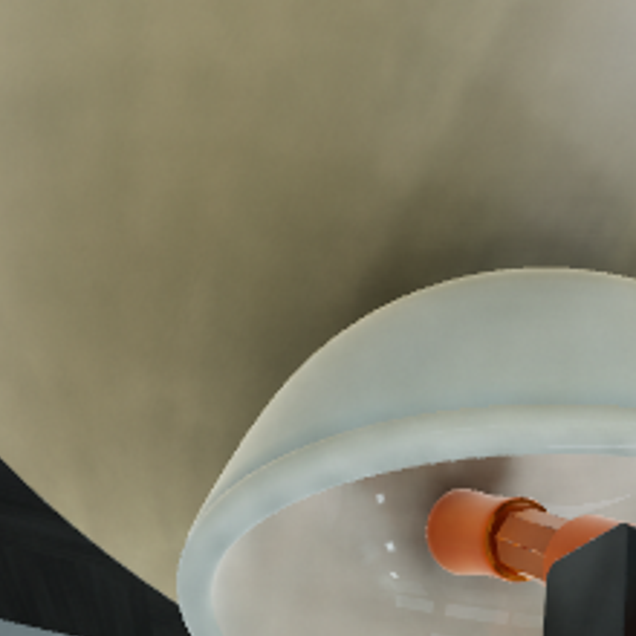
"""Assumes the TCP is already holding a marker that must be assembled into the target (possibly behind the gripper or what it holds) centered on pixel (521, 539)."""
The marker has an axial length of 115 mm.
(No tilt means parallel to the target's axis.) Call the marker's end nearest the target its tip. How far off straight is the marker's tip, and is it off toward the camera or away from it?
5.8°, away from the camera
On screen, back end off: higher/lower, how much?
Lower, 5.5°
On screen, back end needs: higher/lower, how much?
Higher, 5.5°
